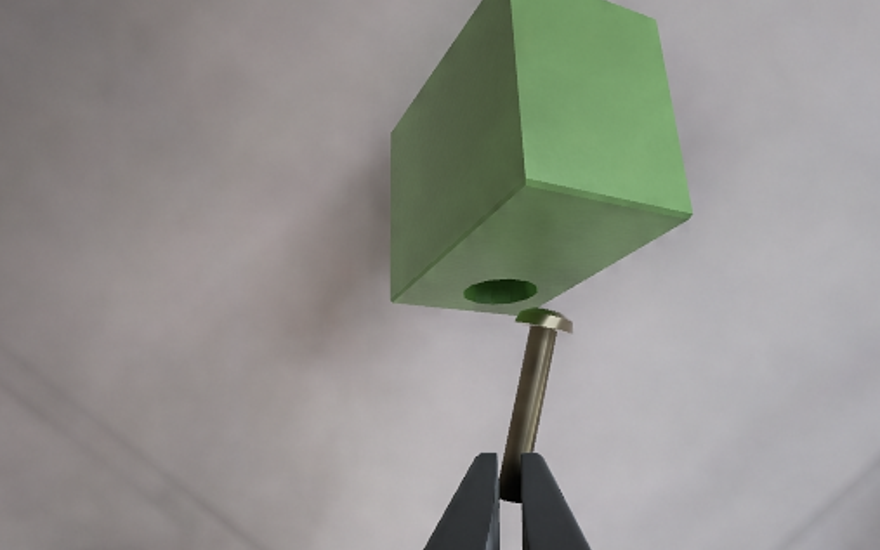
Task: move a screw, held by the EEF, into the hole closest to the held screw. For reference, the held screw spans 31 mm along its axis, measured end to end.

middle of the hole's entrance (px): (500, 292)
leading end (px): (547, 310)
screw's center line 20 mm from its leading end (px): (523, 430)
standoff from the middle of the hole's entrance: 4.8 mm
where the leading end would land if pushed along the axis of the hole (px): (544, 284)
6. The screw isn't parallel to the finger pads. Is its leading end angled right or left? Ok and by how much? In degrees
13 deg right
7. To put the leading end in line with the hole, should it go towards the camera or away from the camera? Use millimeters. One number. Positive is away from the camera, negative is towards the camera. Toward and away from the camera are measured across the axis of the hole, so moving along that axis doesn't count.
+2.6
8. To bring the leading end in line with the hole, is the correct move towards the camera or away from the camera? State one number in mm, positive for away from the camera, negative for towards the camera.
+2.6
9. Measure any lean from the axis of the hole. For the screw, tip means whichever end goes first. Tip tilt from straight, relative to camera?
13° toward the camera.
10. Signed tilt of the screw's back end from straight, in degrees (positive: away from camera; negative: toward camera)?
+13°
